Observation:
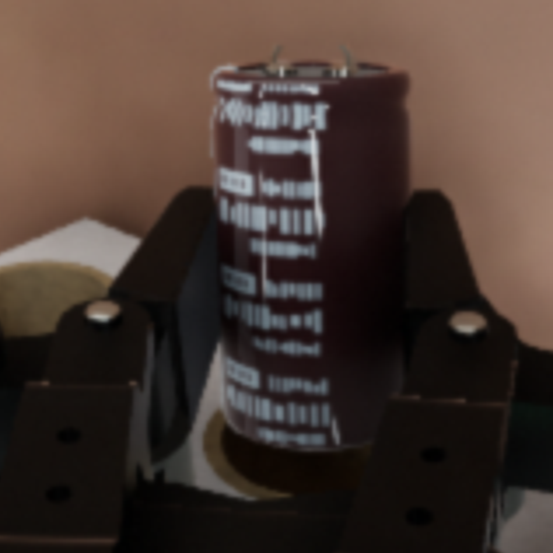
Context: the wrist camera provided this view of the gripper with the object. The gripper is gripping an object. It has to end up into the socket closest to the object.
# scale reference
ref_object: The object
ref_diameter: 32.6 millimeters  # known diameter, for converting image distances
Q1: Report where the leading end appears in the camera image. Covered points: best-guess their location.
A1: (318, 413)
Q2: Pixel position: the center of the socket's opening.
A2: (318, 435)
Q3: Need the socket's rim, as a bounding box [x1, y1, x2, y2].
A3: [220, 382, 416, 496]
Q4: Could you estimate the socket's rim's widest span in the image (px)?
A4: 196
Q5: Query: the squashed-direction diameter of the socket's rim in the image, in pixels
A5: 114
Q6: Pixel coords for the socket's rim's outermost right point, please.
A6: (416, 430)
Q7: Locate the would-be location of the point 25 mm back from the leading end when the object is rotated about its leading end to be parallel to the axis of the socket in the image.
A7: (311, 291)
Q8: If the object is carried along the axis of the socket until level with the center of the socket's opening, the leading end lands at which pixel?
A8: (319, 436)
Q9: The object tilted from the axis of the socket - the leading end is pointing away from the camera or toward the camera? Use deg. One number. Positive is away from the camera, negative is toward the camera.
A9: -11.6
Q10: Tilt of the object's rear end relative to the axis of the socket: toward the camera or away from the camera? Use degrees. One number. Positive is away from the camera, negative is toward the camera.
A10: 11.6
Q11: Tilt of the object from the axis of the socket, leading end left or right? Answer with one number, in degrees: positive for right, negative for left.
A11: -1.4
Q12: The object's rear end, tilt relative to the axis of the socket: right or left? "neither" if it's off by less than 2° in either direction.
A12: neither
